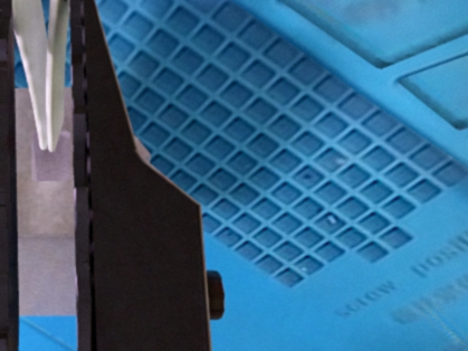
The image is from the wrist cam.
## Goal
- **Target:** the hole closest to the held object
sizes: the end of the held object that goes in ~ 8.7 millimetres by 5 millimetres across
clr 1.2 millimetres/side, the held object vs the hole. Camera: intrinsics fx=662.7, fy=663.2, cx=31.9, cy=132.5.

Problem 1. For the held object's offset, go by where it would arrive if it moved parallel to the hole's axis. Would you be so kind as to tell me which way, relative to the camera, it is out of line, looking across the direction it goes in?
Away from the camera
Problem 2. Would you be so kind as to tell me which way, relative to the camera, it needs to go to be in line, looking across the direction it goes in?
Toward the camera
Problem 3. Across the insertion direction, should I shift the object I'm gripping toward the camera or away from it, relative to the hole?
I should shift it toward the camera.
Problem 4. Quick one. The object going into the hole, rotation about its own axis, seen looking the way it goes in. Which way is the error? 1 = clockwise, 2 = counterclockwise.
1
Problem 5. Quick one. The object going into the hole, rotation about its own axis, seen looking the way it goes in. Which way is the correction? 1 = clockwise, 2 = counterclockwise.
2
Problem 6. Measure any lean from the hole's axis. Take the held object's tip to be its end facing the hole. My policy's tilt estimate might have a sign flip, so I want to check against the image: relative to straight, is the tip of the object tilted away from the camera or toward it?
The tip is tilted away from the camera.
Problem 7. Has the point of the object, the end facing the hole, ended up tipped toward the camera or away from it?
Away from it
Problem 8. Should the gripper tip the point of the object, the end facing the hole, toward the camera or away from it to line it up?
Toward the camera
